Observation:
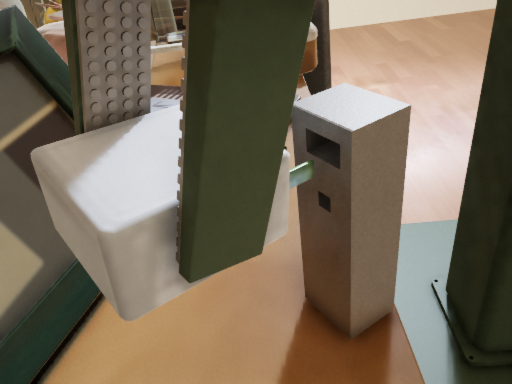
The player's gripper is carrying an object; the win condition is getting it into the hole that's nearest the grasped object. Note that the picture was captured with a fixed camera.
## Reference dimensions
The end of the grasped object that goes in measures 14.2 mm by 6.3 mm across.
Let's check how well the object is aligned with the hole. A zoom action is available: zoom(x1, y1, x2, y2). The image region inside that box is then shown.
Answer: zoom(250, 110, 350, 210)
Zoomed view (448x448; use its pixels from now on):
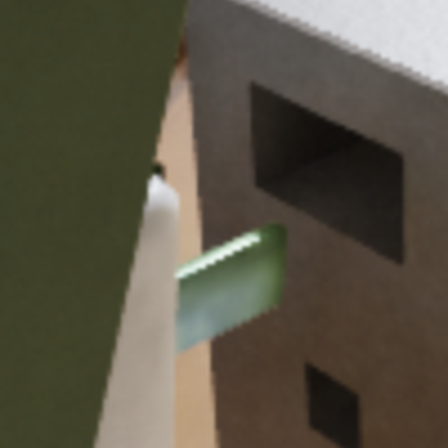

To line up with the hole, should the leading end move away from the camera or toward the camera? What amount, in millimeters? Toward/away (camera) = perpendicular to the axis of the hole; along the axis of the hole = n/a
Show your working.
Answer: Leading end at (218, 228), hole at (324, 171)
Gap along the axis ≈ 8.0 mm
Pushed straight in, it lands at (301, 190)
Its miss has a component of 28.5 px away from the camera
Scale that way ≈ 7.54 px/mm
Offset = 28.5 / 7.54 = 3.8 mm
Final answer: 3.8 mm toward

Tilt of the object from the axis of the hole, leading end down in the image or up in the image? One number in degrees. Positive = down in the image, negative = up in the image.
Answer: 0

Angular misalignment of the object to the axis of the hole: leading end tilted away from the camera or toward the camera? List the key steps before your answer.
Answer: Leading end at (218, 228)
10 mm back along its center line: (117, 274)
If it were straight, that would be at (108, 278)
The difference has a component of 8.6 px toward the camera
At about 6.42 px/mm, that's 8.6 / 6.42 = 1.3 mm
Its back end leans asin(1.3 / 10) = 7° that way, so its leading end points away from the camera
Final answer: Away
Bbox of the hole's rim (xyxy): [248, 79, 405, 267]
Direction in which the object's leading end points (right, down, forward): [0.77, -0.37, 0.52]
